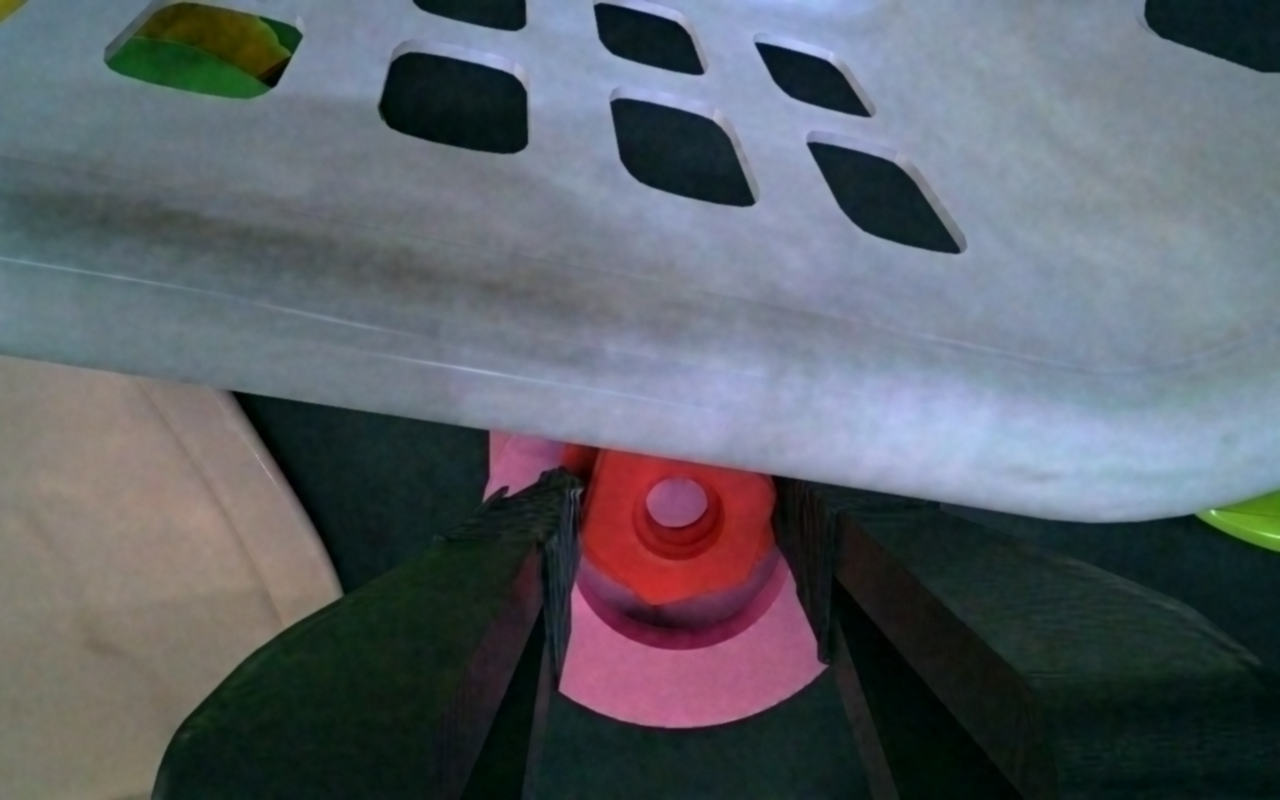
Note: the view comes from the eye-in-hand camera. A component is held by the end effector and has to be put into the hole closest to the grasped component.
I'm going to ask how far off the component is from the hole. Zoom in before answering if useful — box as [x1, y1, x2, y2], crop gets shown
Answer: [370, 180, 990, 800]
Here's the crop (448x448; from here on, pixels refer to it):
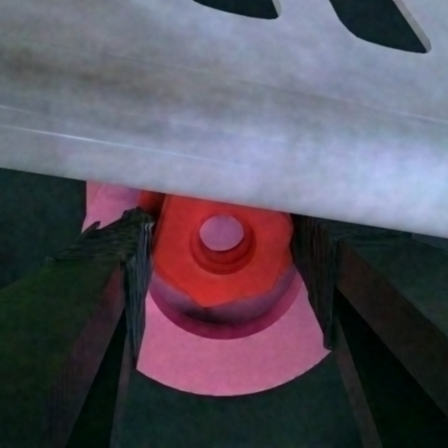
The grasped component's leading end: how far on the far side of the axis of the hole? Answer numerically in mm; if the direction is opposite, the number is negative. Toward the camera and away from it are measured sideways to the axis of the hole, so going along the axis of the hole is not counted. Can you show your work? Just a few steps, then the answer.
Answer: Leading end at (220, 220), hole at (224, 266)
Gap along the axis ≈ 8.2 mm
Pushed straight in, it lands at (218, 208)
Its miss has a component of 57.5 px closer to the camera
Scale that way ≈ 4.34 px/mm
Offset = 57.5 / 4.34 = 13.2 mm
So: -13.2
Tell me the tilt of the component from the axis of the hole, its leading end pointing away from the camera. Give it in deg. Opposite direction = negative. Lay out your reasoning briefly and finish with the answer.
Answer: Leading end at (220, 220)
10 mm back along its center line: (222, 238)
If it were straight, that would be at (222, 237)
The difference has a component of 1.3 px farther from the camera
At about 4.92 px/mm, that's 1.3 / 4.92 = 0.3 mm
Its back end leans asin(0.3 / 10) = 2° that way, so its leading end points closer to the camera
So: -2
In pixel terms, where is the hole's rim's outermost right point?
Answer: (304, 256)
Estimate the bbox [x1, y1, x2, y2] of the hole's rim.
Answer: [144, 188, 304, 339]
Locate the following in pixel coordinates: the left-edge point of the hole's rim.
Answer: (144, 275)
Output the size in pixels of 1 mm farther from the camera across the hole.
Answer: 4.3
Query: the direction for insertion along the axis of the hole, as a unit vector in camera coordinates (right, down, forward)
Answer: [-0.01, -0.24, 0.97]
